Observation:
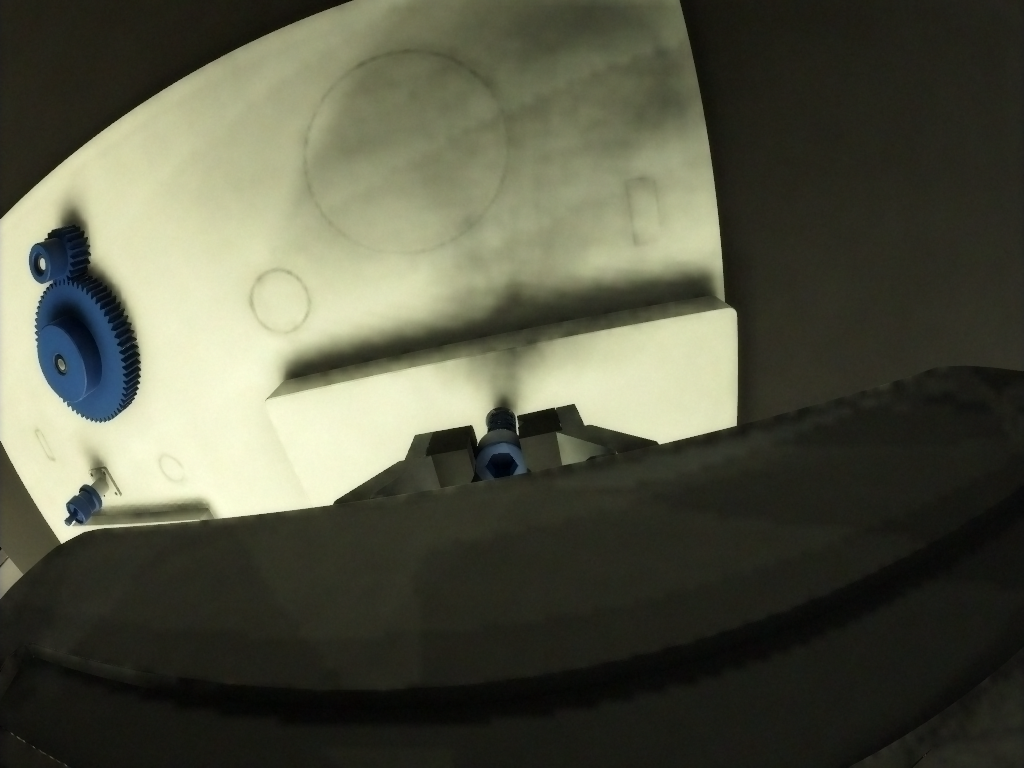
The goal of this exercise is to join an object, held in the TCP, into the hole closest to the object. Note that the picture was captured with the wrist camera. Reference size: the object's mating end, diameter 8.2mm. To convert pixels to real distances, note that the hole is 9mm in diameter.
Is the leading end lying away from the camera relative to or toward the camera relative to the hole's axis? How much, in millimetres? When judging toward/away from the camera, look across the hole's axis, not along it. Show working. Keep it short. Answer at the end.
Leading end at (501, 422), hole at (501, 421)
Gap along the axis ≈ 3.6 mm
Pushed straight in, it lands at (502, 416)
Its miss has a component of 5.1 px toward the camera
Scale that way ≈ 2.92 px/mm
Offset = 5.1 / 2.92 = 1.7 mm
Answer: 1.7 mm toward
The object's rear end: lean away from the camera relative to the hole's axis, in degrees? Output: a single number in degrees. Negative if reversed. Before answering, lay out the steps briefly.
If it were straight, the object would be seen about 29° from end-on
It's seen about 22° from end-on
Its rear end leans 29 - 22 = 7° toward the camera, so its leading end points away from the camera
Answer: -7
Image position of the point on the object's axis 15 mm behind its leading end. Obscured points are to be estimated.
(501, 443)
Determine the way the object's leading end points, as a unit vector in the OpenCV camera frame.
[-0.01, -0.30, 0.95]
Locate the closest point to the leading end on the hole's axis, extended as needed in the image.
(500, 427)
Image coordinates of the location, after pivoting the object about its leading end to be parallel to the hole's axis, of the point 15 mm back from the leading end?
(501, 449)
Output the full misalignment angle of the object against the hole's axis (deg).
7
